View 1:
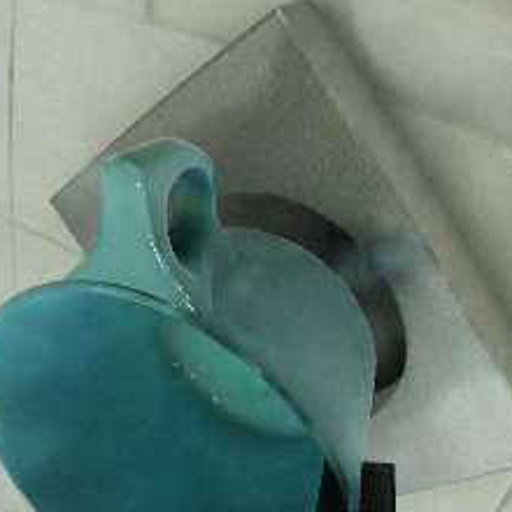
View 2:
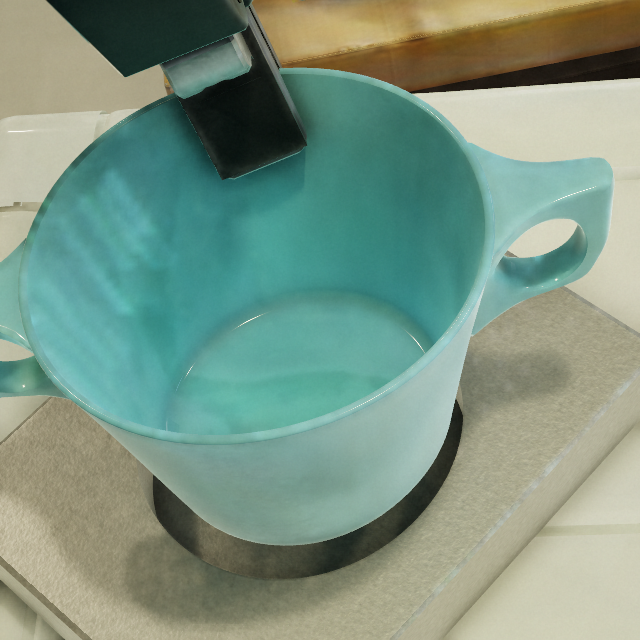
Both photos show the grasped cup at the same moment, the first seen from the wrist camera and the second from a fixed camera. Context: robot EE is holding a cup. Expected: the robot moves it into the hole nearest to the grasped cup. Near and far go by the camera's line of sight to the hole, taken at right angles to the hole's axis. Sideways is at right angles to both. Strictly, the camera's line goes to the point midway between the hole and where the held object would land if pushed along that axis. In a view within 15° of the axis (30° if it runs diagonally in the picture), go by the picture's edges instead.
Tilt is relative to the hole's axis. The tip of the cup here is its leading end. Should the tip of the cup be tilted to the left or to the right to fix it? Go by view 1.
The tip should be tilted to the right.
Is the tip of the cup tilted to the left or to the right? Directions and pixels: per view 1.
The tip is tilted to the left.
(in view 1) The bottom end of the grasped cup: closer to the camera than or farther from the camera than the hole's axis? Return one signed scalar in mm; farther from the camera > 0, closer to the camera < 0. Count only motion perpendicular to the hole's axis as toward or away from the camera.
3.5
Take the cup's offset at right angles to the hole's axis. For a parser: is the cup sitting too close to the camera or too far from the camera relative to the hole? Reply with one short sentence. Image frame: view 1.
It is too far from the camera.
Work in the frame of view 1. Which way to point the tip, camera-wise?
Toward the camera.
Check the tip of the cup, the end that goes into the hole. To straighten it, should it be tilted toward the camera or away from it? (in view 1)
Toward the camera
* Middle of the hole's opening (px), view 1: (276, 321)
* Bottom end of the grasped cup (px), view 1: (261, 335)
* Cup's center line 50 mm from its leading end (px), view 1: (175, 445)
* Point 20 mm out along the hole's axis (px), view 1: (241, 357)
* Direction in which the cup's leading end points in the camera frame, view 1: [0.36, -0.51, 0.78]
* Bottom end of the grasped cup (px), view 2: (309, 420)
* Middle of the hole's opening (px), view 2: (299, 424)
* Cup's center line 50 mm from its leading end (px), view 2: (271, 283)
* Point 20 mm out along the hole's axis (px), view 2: (285, 379)
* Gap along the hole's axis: 4.5 mm
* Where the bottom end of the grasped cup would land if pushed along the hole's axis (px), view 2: (311, 430)
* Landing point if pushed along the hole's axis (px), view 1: (269, 327)
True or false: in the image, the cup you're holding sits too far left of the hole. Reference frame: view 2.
False
